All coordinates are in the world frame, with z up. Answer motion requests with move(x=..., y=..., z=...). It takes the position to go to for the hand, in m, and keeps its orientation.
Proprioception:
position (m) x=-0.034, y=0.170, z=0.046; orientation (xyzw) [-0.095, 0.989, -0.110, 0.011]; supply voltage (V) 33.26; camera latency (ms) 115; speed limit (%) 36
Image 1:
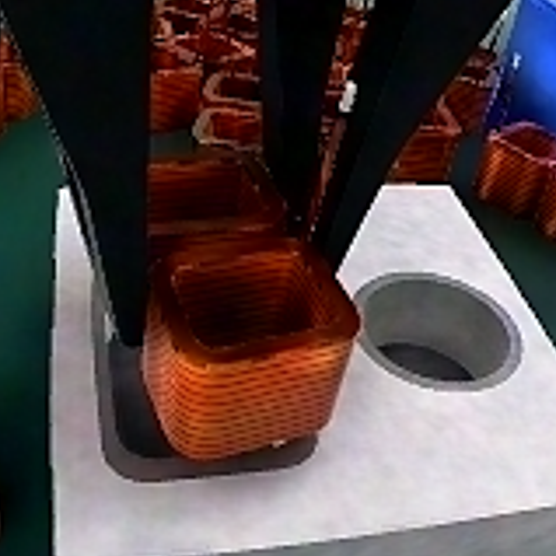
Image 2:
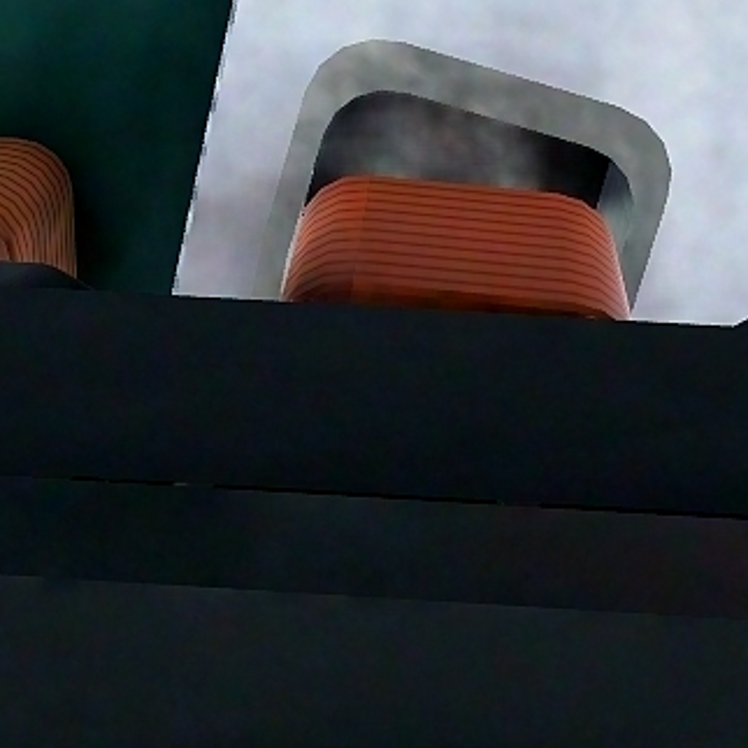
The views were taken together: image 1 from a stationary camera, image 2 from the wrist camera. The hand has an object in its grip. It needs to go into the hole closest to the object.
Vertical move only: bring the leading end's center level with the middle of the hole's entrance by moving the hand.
move(x=-0.034, y=0.170, z=0.042)

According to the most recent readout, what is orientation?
[-0.095, 0.989, -0.110, 0.011]

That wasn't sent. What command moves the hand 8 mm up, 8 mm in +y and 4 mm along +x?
move(x=-0.030, y=0.178, z=0.054)
